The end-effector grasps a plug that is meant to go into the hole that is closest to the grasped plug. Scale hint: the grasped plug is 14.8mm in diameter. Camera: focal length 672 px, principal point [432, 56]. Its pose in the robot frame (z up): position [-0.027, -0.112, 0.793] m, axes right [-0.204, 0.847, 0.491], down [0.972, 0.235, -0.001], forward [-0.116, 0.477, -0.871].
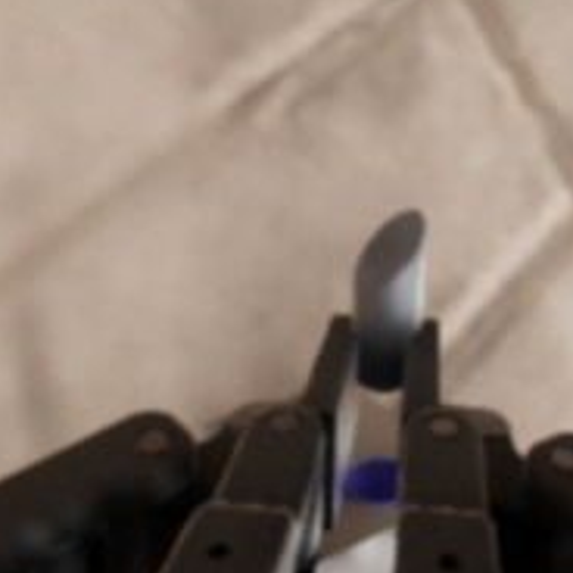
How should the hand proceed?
Tilt the plug's back end 10.5 deg further from the camera, pivoting on its leading end. Move the plug 1.6 mm further from the camera. Then push it straight in.
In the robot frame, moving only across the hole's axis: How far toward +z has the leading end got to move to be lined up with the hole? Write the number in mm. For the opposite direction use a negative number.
-1.2
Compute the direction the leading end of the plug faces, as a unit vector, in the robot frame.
[0.95, 0.26, -0.16]
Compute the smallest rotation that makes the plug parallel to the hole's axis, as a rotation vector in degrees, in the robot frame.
[2, -9, -5]
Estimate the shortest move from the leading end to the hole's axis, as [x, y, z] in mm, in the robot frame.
[-0.2, 1.1, -1.2]
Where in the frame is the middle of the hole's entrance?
[380, 480]
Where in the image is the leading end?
[383, 376]
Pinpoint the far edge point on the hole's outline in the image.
[381, 459]
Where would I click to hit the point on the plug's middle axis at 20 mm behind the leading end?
[387, 291]
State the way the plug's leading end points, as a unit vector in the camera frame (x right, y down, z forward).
[-0.05, 0.99, 0.16]
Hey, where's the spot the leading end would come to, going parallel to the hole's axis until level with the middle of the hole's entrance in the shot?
[378, 484]
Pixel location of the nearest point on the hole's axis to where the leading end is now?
[385, 373]
